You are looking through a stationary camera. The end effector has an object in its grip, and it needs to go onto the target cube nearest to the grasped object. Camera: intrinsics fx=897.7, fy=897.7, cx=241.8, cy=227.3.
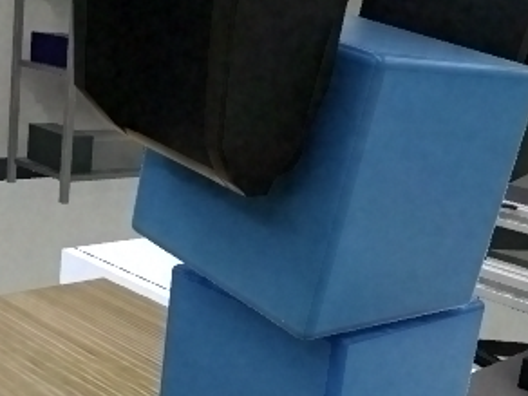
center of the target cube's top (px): [328, 282]
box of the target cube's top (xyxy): [166, 241, 490, 340]
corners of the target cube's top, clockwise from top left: [166, 263], [317, 241], [490, 301], [342, 340]
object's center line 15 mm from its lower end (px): [329, 148]
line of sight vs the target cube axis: 73°
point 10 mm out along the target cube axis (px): [338, 204]
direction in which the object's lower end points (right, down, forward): [-0.20, 0.93, 0.32]
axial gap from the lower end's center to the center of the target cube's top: 3 mm
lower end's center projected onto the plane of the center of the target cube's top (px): [297, 289]
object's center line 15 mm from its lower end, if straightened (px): [316, 144]

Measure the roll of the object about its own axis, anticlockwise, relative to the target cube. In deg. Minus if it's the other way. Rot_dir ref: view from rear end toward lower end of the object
-1

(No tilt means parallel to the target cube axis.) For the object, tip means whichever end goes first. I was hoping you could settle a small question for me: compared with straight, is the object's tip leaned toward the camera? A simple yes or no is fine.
No

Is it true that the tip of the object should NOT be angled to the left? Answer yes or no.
yes

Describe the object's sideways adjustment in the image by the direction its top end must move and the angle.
Left, 6°

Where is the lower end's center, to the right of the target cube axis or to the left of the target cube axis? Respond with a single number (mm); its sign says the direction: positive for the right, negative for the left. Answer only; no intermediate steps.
-4

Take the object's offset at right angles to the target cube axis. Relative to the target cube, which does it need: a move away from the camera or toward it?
away
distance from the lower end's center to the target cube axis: 6 mm
